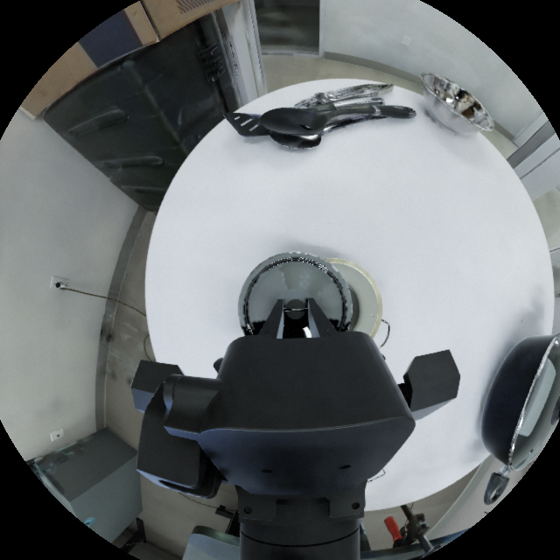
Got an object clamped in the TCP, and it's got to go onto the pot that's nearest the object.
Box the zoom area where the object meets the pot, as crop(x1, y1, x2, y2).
crop(170, 170, 430, 430)
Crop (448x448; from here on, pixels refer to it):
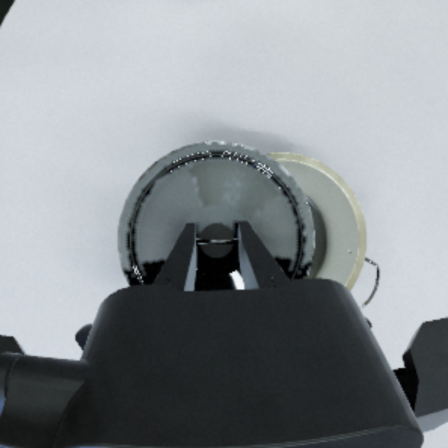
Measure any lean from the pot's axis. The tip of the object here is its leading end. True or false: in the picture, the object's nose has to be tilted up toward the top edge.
False
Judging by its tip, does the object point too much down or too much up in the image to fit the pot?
up
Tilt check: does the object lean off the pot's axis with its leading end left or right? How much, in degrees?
left, 2 degrees
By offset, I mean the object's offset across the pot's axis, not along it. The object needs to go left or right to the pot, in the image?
Right
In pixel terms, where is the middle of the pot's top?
(283, 240)
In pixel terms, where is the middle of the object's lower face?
(216, 240)
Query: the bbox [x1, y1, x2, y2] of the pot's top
[193, 152, 367, 327]
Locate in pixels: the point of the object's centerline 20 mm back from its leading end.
(217, 242)
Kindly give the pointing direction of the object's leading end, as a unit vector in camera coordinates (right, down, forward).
[0.05, 0.09, 0.99]
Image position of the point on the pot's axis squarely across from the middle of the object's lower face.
(288, 239)
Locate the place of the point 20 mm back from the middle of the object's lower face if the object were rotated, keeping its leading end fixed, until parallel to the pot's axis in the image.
(216, 239)
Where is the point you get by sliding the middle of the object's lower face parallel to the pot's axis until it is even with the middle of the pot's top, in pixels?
(216, 240)
